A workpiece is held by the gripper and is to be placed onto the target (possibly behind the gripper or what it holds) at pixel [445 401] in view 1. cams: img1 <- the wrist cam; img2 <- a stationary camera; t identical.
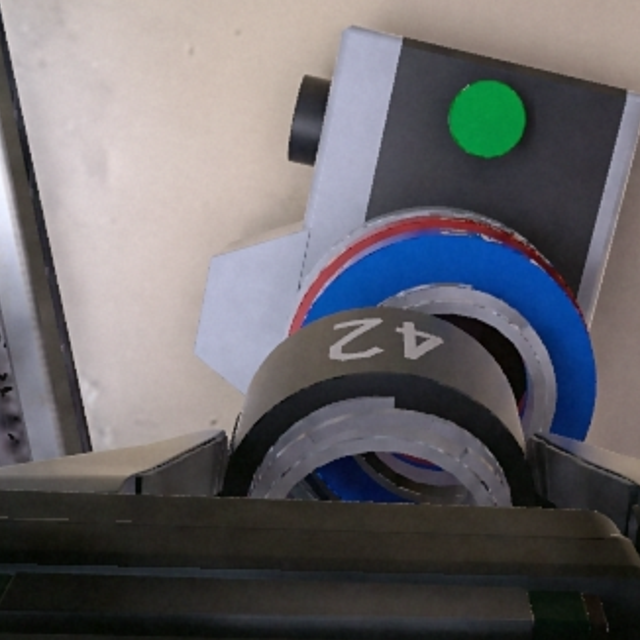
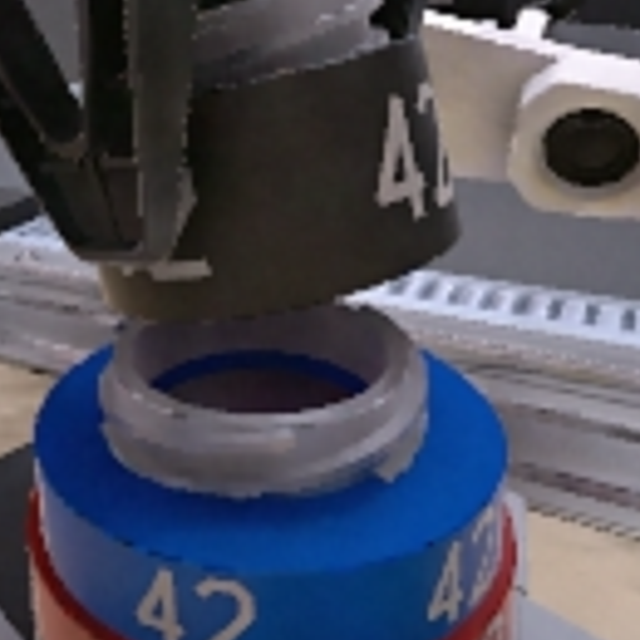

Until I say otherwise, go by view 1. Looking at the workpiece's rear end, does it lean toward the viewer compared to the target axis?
No
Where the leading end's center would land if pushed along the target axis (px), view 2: (276, 306)
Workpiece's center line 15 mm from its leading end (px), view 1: (380, 477)
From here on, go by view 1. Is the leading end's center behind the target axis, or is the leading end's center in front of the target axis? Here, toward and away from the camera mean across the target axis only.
Behind
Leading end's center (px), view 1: (380, 433)
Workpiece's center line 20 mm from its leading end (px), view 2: (244, 123)
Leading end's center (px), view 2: (275, 260)
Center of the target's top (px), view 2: (255, 345)
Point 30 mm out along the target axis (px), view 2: (248, 120)
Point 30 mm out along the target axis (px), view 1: (454, 448)
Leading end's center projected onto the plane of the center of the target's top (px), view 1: (380, 423)
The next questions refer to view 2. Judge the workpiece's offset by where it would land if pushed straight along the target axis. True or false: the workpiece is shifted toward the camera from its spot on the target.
False
